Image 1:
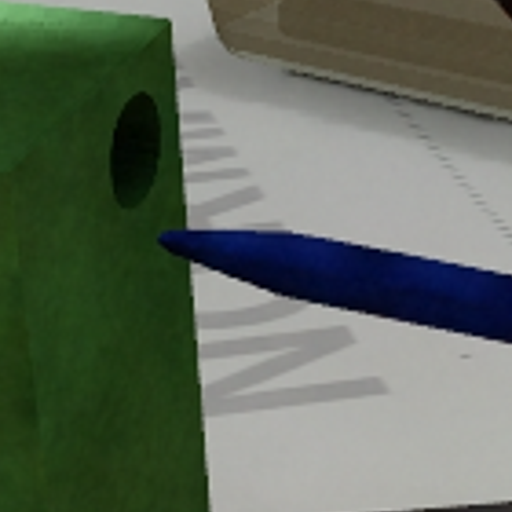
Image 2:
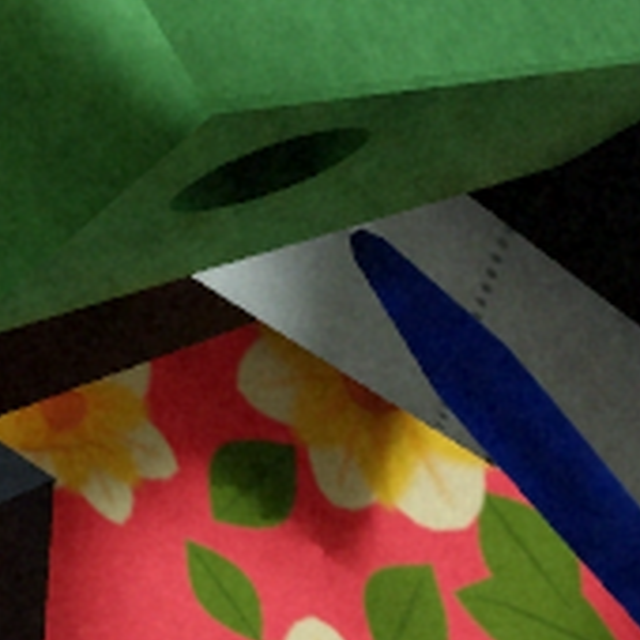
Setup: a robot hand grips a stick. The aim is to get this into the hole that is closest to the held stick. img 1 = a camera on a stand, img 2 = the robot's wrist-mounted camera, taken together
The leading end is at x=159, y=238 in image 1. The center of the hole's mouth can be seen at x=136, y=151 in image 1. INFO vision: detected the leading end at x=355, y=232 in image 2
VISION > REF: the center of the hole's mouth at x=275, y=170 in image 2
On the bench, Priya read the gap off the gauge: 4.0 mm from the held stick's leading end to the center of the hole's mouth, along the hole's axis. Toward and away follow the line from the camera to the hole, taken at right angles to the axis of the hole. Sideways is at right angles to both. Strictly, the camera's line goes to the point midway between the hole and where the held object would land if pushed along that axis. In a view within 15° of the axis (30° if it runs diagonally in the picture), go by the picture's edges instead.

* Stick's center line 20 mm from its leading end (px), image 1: x=362, y=279
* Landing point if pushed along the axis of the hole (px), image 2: x=324, y=179
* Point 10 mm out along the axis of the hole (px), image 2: x=365, y=320
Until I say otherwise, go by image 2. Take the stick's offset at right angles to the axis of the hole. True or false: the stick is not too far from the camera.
False
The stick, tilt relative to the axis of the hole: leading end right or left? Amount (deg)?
10.1 degrees left
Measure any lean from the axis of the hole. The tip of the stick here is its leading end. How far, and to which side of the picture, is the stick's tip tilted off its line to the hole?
10.1° to the left
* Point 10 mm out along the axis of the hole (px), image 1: x=231, y=163
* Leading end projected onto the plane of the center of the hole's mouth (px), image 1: x=122, y=233
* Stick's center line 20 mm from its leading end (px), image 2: x=536, y=446
